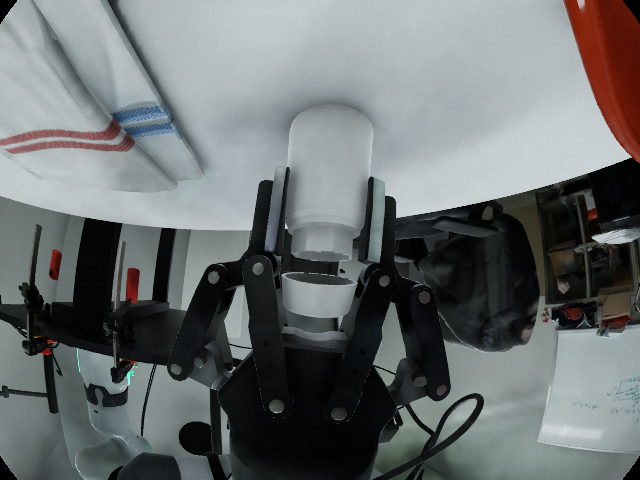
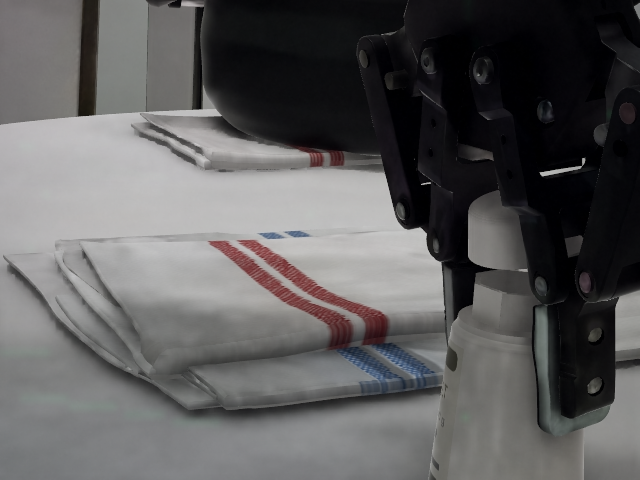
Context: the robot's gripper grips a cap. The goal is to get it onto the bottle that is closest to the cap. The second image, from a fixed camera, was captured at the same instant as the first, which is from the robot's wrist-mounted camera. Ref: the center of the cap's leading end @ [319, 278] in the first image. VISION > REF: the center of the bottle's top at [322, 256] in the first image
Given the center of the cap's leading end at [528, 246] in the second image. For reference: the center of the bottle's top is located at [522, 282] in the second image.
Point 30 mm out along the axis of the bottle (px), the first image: [317, 324]
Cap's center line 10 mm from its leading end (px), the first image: [317, 301]
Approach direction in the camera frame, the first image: [0.06, -0.97, 0.23]
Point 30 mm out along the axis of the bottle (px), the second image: [532, 177]
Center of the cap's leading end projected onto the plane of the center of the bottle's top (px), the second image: [525, 281]
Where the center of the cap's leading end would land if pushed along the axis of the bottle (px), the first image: [320, 255]

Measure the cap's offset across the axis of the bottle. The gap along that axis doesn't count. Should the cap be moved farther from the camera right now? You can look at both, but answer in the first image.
Yes

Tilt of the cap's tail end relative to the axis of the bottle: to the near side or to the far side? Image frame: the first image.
Far side

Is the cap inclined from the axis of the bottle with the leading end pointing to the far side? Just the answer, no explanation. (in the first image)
No

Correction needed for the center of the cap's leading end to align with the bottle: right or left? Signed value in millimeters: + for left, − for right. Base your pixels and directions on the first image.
-1

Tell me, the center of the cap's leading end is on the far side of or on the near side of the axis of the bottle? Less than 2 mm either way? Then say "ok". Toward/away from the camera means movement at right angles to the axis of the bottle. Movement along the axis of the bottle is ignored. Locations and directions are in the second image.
ok

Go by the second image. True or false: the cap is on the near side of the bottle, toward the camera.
False
